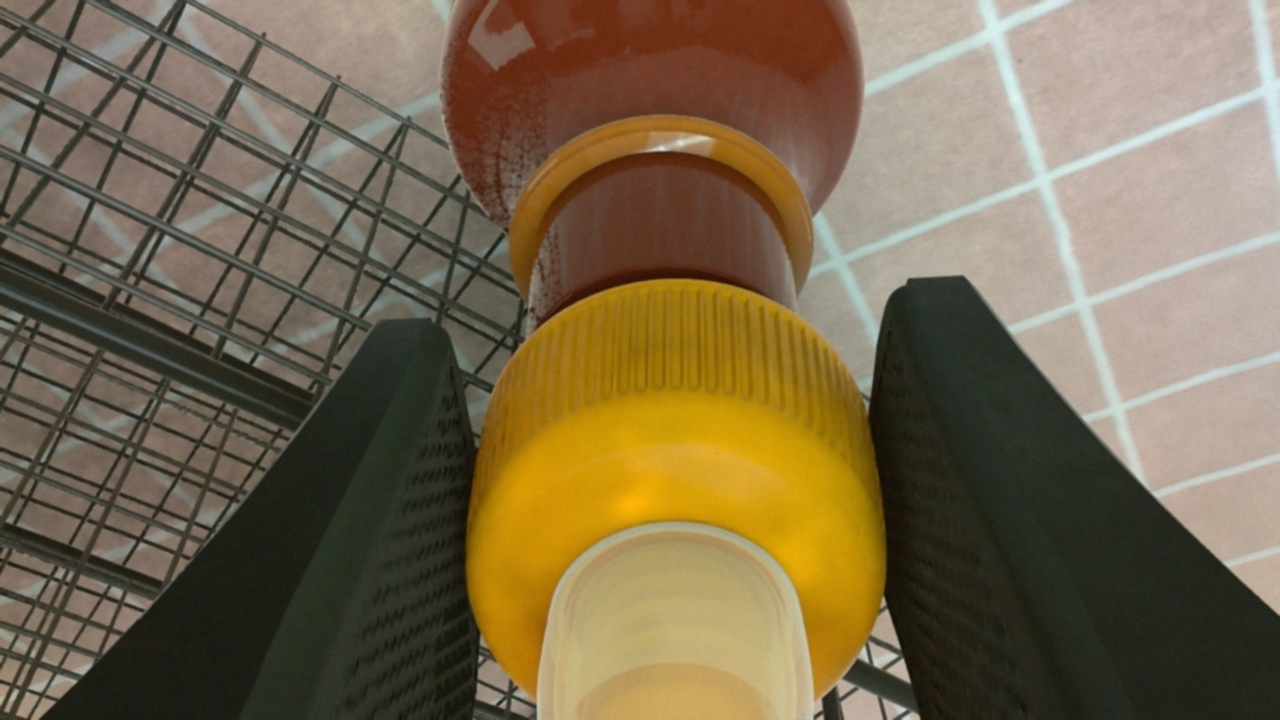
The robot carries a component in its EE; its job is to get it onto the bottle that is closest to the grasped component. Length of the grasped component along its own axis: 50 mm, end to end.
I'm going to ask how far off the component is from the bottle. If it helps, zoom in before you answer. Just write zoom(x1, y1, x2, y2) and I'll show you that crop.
zoom(270, 20, 970, 720)
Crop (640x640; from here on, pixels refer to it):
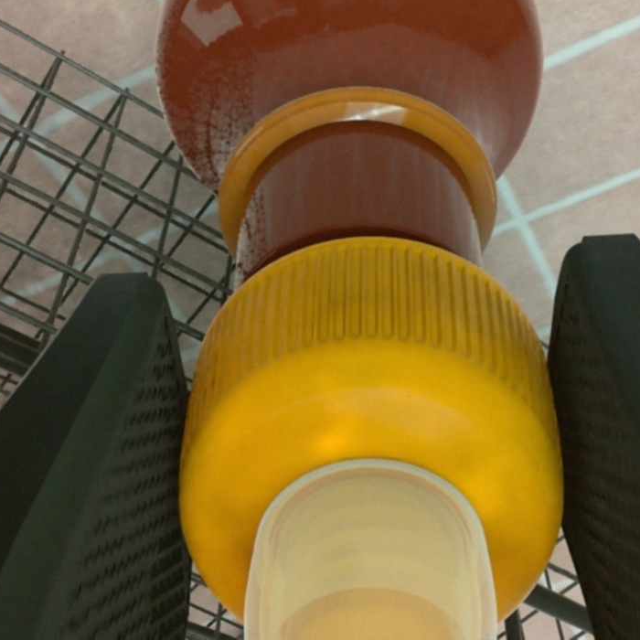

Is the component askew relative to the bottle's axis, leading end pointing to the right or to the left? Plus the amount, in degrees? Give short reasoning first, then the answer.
Leading end at [370, 396]
20 mm back along its center line: [373, 536]
If it were straight, that would be at [378, 581]
The difference has a component of 3.7 px to the left
At about 13.11 px/mm, that's 3.7 / 13.11 = 0.3 mm
Its tail end leans asin(0.3 / 20) = 1° that way, so its leading end points to the right
=> 1° right

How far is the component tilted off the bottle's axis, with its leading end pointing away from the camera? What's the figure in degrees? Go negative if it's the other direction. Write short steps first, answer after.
Leading end at [370, 396]
20 mm back along its center line: [373, 536]
If it were straight, that would be at [378, 581]
The difference has a component of 38.2 px nearer to the camera
At about 7.81 px/mm, that's 38.2 / 7.81 = 4.9 mm
Its tail end leans asin(4.9 / 20) = 14° that way, so its leading end points further from the camera
=> +14

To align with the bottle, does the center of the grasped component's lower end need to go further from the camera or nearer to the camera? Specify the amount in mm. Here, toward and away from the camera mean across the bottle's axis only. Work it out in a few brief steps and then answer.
Leading end at [370, 396], bottle at [359, 327]
Gap along the axis ≈ 6.5 mm
Pushed straight on, it lands at [368, 348]
Its miss has a component of 21.4 px further from the camera
Scale that way ≈ 7.67 px/mm
Offset = 21.4 / 7.67 = 2.8 mm
=> 2.8 mm nearer
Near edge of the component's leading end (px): [365, 233]
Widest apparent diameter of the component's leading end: 353 px
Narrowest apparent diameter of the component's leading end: 301 px
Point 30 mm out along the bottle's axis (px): [369, 600]
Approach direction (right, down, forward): [-0.01, -0.66, 0.75]
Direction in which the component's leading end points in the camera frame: [0.02, -0.45, 0.89]
